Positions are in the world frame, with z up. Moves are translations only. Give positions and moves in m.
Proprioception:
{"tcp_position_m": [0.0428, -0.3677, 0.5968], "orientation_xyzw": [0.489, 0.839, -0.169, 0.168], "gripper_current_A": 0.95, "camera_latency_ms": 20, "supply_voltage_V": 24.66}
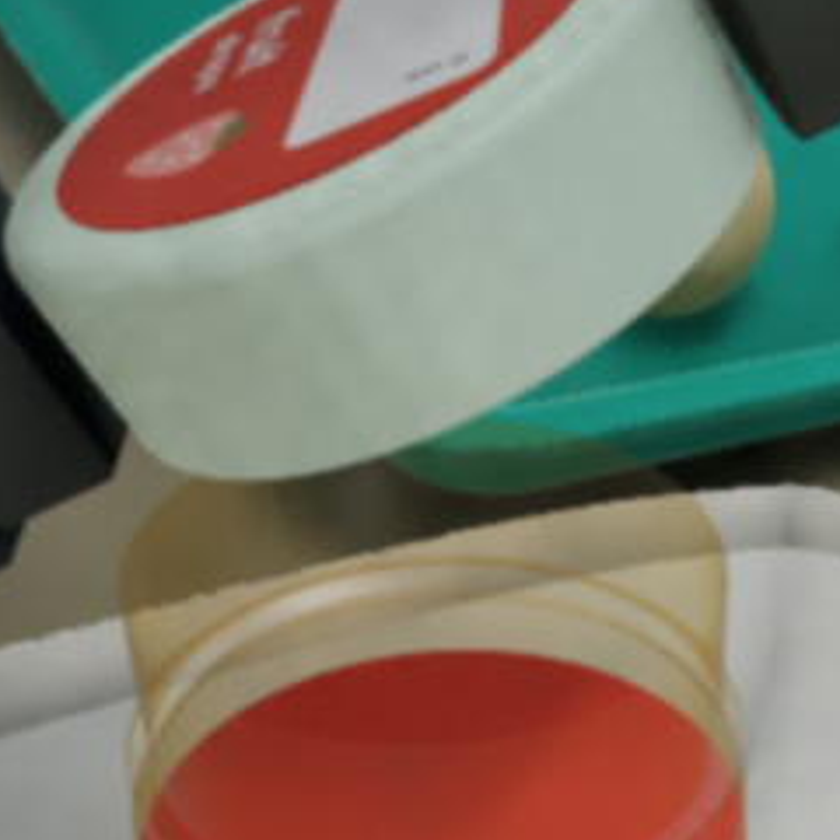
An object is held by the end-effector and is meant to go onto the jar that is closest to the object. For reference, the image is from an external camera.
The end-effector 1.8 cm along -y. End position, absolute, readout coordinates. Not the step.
[0.0428, -0.3857, 0.5968]

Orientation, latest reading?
[0.489, 0.839, -0.169, 0.168]

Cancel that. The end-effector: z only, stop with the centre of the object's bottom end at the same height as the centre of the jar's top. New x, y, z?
[0.0428, -0.3677, 0.5768]
